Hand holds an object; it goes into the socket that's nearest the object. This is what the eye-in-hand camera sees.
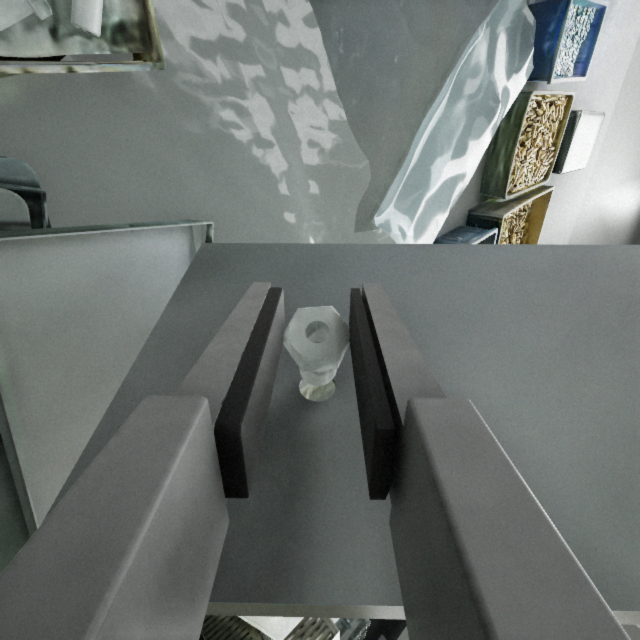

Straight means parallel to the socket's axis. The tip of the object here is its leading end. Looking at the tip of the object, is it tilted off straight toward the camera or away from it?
Away

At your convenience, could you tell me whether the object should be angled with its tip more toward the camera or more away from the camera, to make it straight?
Toward

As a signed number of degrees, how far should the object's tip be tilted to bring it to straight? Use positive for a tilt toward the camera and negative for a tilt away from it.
+21°
